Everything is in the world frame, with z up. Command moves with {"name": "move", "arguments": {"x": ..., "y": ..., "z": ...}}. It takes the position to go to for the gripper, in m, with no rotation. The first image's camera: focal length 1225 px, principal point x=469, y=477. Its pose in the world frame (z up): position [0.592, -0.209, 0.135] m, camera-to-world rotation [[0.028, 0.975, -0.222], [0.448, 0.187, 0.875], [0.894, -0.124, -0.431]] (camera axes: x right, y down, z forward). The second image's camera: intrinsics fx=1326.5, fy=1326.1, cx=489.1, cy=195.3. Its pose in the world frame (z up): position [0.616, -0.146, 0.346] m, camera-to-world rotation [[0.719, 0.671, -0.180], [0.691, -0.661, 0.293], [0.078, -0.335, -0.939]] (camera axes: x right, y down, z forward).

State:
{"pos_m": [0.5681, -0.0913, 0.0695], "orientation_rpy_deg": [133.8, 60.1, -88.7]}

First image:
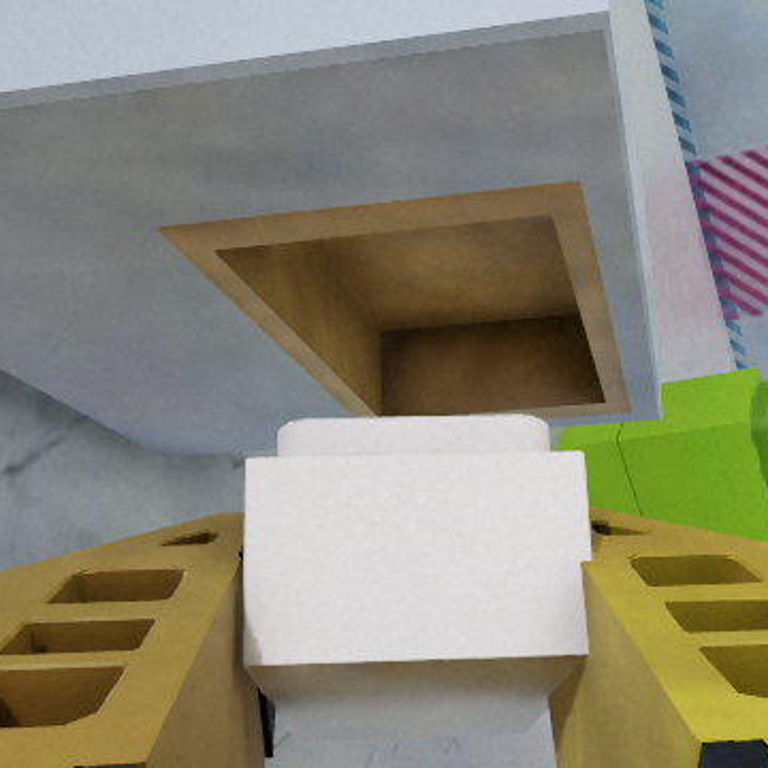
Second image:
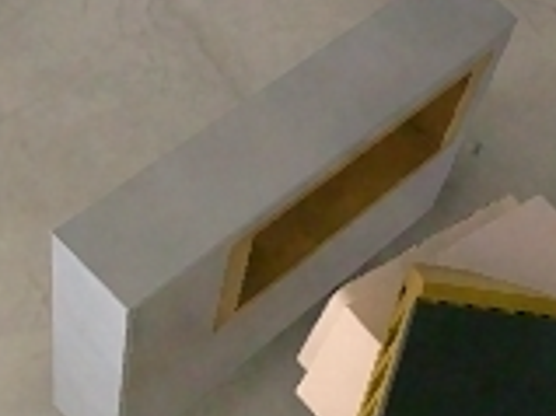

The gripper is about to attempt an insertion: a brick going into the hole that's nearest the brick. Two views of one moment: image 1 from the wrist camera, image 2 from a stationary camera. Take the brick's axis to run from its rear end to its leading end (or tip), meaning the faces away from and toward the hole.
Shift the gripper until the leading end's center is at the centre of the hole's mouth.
{"name": "move", "arguments": {"x": 0.5469, "y": -0.0864, "z": 0.0724}}

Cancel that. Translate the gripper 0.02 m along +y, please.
{"name": "move", "arguments": {"x": 0.5681, "y": -0.0713, "z": 0.0695}}
